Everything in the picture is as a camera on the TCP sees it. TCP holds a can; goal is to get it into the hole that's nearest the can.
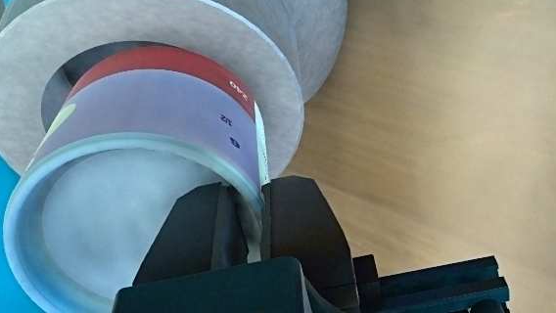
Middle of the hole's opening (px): (147, 123)
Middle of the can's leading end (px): (165, 137)
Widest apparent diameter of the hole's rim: 207 px
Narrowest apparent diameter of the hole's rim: 149 px
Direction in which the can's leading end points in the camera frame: [-0.08, -0.51, 0.86]
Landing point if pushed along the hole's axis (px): (166, 120)
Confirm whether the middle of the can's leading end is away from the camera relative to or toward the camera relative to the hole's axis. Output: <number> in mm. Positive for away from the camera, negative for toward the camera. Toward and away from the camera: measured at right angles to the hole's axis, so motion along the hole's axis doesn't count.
-2.5
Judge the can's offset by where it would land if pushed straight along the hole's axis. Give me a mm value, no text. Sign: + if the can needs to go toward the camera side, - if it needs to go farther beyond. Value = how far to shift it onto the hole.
-2.5
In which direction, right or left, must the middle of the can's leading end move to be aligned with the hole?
Left
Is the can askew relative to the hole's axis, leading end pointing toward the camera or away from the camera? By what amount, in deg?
Away, 12 degrees
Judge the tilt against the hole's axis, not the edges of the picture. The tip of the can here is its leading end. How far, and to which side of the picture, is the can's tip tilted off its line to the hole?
3° to the right
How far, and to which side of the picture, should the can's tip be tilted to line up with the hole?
3° to the left
